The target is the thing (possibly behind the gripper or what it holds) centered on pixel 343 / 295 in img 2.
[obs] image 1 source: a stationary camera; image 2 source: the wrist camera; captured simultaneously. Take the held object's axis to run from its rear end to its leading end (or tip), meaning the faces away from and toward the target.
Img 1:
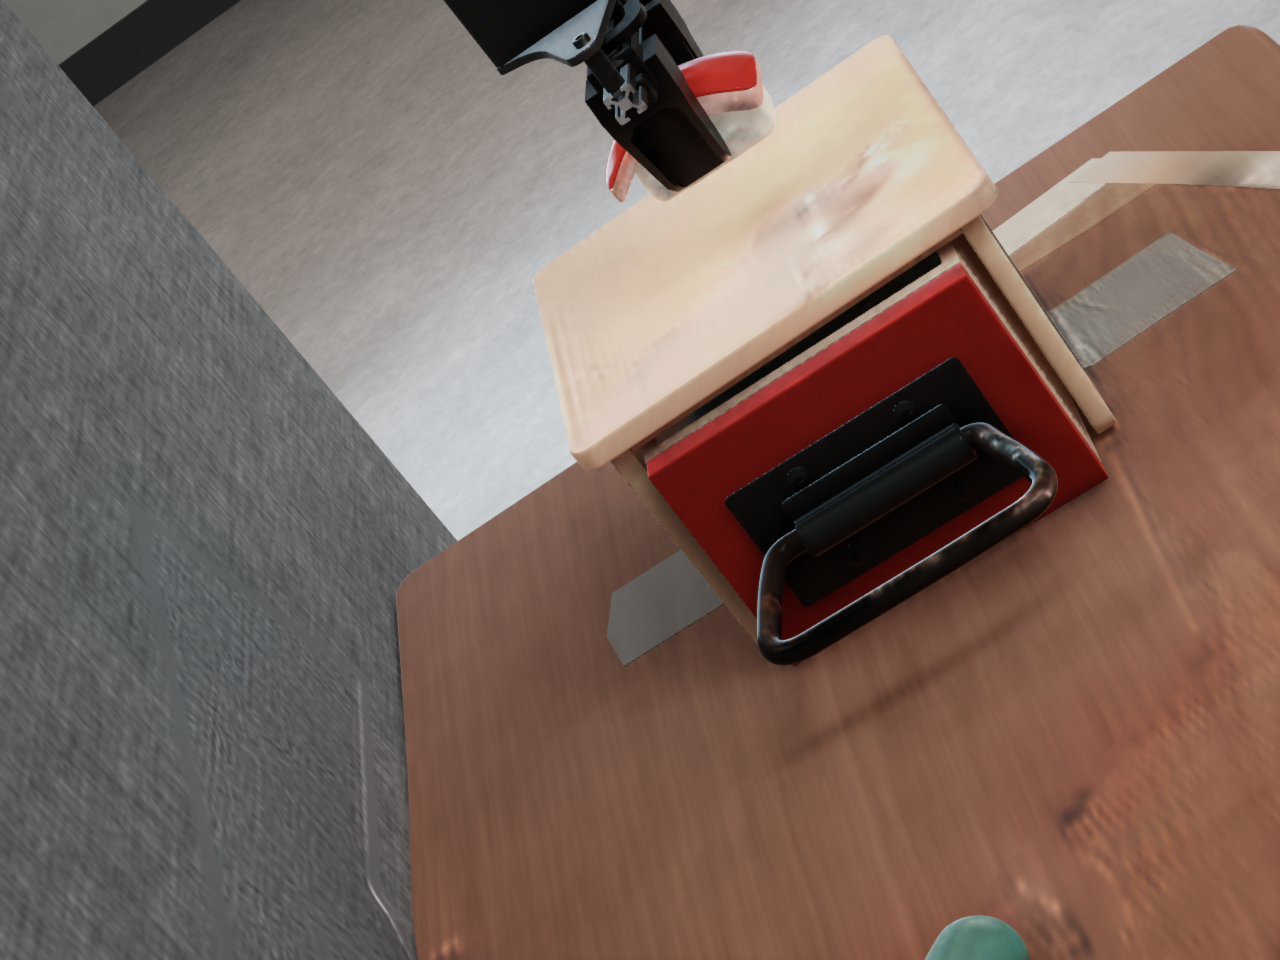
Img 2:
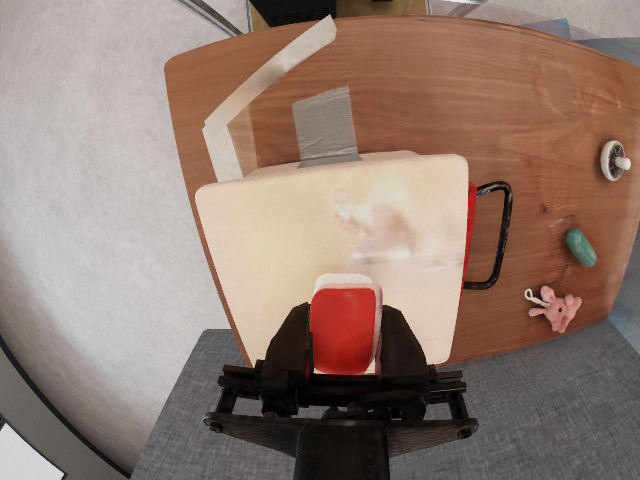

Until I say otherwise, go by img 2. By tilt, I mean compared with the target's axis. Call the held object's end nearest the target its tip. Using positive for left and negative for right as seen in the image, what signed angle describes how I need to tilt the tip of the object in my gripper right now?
2°

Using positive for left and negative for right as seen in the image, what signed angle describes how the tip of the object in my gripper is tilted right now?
-2°

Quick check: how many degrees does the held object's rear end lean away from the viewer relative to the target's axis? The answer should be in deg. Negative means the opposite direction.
1

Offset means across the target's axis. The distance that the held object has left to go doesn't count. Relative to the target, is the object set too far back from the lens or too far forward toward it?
Too far forward toward the lens, 9 mm.

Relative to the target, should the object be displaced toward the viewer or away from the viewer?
Away from the viewer

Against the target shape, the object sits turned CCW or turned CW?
CW

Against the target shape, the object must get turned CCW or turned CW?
CCW
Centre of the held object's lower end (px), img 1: [717, 154]
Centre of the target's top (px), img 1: [738, 231]
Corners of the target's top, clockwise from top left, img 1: [528, 274], [887, 28], [990, 178], [570, 460]
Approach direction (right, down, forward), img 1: [0.56, 0.71, 0.43]
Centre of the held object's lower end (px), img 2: [343, 310]
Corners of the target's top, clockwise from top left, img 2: [191, 189], [469, 155], [448, 362], [257, 378]
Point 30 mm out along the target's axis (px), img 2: [344, 327]
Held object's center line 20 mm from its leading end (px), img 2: [342, 337]
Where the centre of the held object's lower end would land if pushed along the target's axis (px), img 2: [342, 282]
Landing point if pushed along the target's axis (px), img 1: [761, 216]
